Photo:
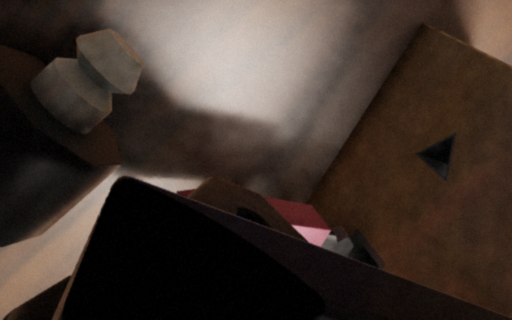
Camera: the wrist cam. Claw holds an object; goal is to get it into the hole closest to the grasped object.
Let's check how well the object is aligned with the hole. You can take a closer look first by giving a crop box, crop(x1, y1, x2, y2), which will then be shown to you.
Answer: crop(250, 100, 470, 320)
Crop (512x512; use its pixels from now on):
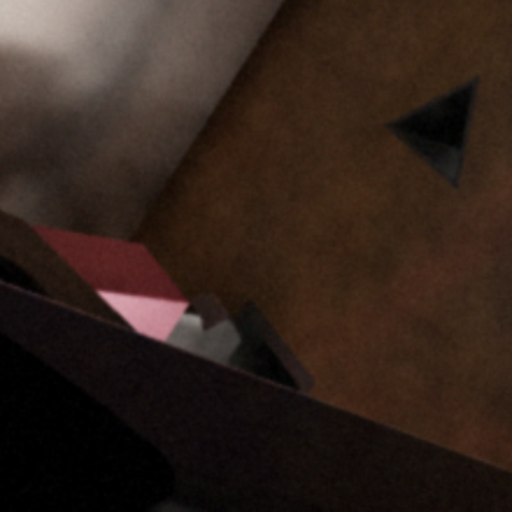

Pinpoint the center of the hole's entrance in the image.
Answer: [226, 411]

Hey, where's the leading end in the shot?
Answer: [218, 347]

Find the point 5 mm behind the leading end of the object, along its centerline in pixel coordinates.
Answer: [191, 344]

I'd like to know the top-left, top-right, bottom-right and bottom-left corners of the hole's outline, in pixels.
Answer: [245, 316], [300, 387], [206, 507], [161, 432]

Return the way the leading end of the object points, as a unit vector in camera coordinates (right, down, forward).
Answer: [0.81, 0.19, 0.56]

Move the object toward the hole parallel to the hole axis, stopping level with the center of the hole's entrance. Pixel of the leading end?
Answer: [230, 348]

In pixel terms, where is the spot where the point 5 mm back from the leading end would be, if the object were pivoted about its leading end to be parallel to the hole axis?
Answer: [190, 343]

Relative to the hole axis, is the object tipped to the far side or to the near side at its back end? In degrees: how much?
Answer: Near side, 1°
